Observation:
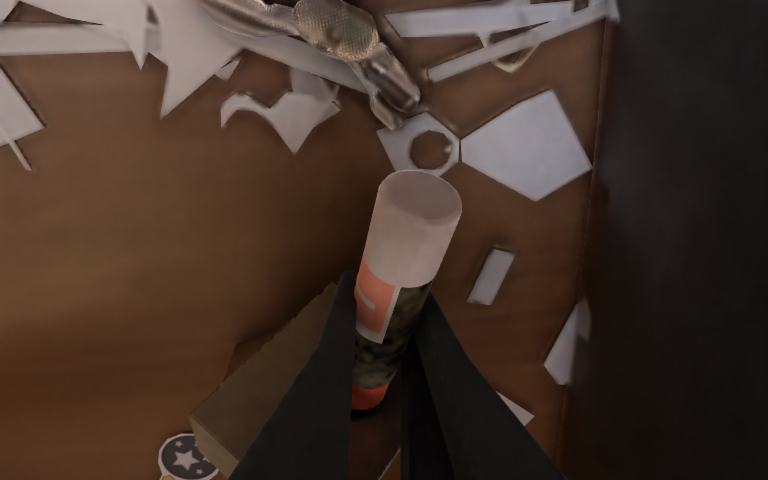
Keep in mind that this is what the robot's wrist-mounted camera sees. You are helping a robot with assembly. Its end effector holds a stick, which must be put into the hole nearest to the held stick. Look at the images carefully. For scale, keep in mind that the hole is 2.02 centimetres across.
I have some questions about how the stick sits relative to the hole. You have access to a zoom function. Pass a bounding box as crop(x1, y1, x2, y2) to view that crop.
crop(290, 260, 470, 440)
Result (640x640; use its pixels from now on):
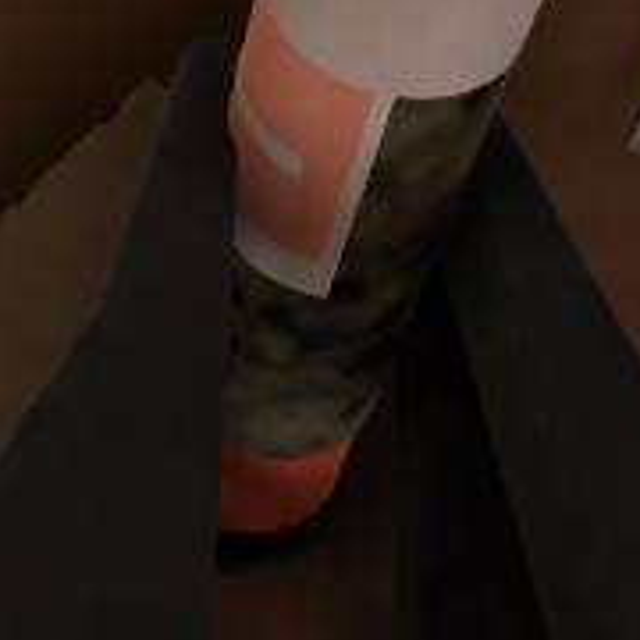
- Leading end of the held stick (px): (249,450)
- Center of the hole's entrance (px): (227,455)
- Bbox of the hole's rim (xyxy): [117, 356, 334, 564]
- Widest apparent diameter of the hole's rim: 218 px
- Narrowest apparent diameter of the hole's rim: 205 px
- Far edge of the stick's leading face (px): (274,374)
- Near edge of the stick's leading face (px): (221,532)
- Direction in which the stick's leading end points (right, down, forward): [-0.19, 0.70, 0.69]
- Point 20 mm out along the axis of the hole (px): (260,354)
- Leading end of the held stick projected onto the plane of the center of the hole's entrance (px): (244,464)

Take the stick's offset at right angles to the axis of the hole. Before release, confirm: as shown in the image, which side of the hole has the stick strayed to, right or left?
Right

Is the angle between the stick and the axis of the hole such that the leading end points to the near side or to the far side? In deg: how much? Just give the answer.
3.9° to the near side

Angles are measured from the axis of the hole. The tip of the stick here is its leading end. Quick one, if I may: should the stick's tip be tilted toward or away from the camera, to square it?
Away
